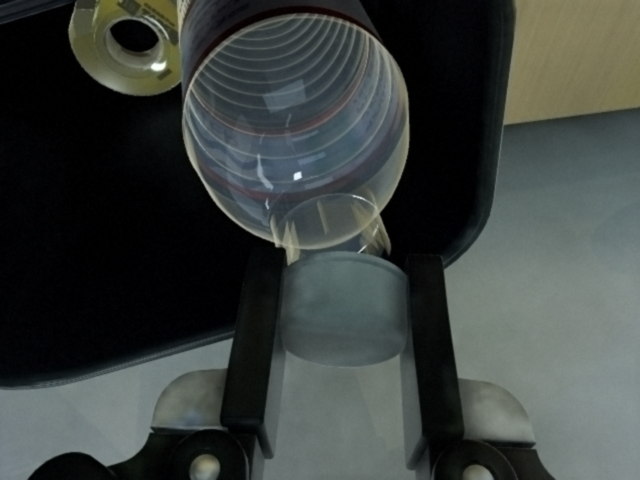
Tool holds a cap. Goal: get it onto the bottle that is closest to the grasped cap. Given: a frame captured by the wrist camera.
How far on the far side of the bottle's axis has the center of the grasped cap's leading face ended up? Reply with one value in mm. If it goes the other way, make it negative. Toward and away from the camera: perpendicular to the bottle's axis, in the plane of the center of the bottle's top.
+1.9

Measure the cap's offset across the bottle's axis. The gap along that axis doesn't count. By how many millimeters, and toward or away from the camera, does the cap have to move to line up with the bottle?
1.9 mm toward the camera.

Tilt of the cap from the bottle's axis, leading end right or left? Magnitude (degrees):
15 degrees right

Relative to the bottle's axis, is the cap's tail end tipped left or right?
Left

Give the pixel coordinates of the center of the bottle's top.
[336, 261]

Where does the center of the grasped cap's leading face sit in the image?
[343, 290]

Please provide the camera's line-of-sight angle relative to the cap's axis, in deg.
58

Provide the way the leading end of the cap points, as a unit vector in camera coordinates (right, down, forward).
[0.06, -0.79, 0.61]

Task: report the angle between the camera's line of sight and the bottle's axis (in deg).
54

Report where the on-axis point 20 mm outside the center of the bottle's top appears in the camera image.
[359, 340]

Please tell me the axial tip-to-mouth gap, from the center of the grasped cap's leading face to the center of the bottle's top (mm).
6.6

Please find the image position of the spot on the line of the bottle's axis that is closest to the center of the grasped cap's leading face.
[343, 285]

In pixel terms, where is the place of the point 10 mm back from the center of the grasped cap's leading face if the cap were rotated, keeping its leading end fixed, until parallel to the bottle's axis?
[355, 330]

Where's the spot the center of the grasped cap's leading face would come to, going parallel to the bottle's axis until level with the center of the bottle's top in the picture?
[336, 266]
